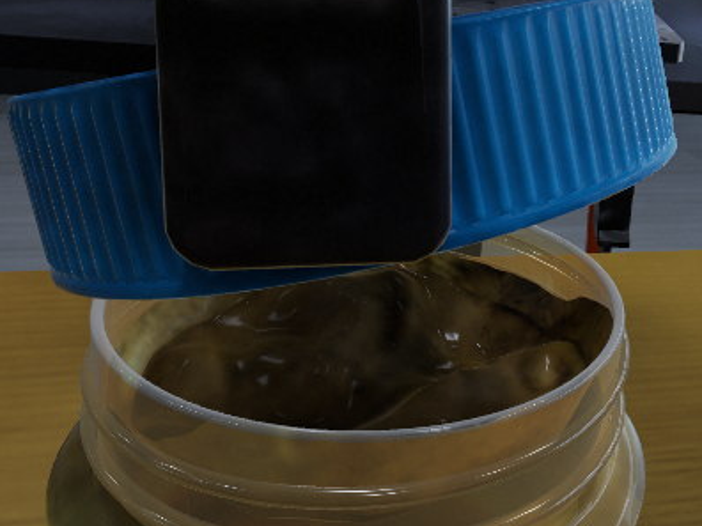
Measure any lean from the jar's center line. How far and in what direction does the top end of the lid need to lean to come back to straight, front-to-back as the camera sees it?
11° toward the camera
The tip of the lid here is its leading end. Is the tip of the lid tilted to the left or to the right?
The tip is tilted to the right.
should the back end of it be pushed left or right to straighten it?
right
